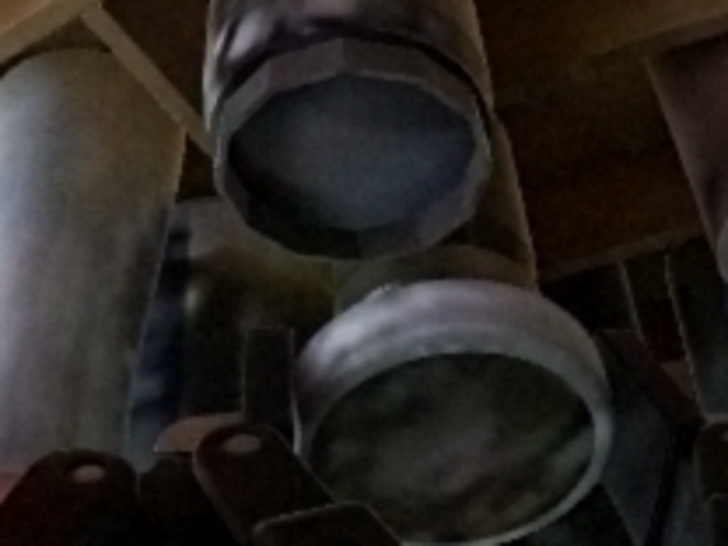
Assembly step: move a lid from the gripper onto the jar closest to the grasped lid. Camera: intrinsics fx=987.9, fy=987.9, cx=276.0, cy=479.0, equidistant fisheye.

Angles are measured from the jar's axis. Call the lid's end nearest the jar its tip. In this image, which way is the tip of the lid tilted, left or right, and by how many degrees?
Left, 1.7 degrees

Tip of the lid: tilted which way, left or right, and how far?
1.7° to the left

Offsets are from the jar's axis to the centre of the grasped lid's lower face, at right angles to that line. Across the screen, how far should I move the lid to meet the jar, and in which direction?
12.5 mm to the left

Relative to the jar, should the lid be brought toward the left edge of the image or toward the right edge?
It should be brought toward the left edge.

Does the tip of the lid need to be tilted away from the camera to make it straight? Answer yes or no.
no

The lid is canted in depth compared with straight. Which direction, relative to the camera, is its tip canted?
Away from the camera

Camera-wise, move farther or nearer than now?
Nearer

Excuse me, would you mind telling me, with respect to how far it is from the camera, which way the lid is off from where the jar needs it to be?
Too far from the camera
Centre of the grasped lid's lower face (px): (445, 404)
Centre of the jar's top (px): (352, 175)
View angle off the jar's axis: 44.1°
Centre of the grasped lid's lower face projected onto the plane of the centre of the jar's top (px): (427, 240)
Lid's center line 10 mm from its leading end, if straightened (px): (449, 456)
